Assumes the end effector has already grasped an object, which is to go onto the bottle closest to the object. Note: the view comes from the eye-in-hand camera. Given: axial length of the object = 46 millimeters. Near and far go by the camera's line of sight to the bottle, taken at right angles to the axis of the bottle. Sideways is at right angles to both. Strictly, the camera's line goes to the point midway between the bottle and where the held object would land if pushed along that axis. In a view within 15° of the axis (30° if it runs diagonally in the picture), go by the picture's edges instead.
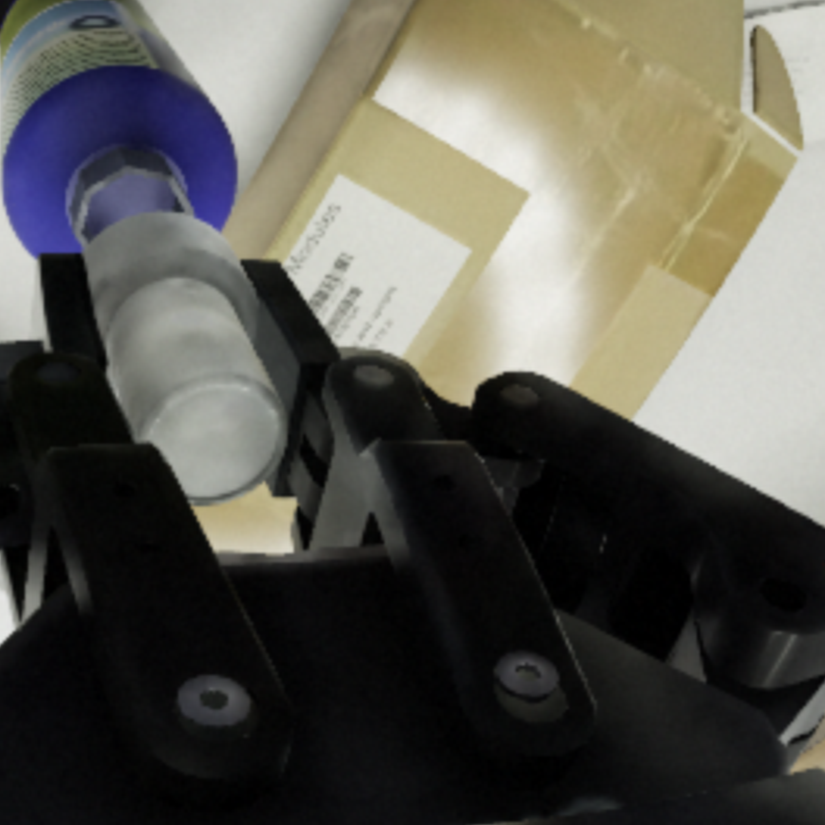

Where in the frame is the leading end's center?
(155, 295)

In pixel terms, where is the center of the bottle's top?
(134, 223)

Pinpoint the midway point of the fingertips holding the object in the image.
(152, 308)

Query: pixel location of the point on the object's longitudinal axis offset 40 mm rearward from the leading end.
(206, 420)

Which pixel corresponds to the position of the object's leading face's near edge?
(128, 215)

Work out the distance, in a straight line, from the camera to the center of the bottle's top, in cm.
20.6 cm

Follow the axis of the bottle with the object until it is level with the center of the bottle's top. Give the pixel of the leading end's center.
(128, 213)

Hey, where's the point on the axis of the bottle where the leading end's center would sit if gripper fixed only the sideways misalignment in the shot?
(162, 306)

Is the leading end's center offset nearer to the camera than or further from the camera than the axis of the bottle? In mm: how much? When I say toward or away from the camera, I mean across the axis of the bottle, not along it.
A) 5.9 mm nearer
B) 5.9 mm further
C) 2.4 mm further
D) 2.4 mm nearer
D

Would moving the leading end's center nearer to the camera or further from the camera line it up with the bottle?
further

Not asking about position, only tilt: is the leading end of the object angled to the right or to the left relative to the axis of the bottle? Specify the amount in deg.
left, 2 degrees

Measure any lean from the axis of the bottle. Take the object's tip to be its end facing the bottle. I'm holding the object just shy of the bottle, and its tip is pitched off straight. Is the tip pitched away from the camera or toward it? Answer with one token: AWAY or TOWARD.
AWAY

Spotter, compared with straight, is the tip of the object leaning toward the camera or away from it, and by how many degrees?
Away from the camera, 2°

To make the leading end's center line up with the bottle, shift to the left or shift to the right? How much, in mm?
right, 0.6 mm
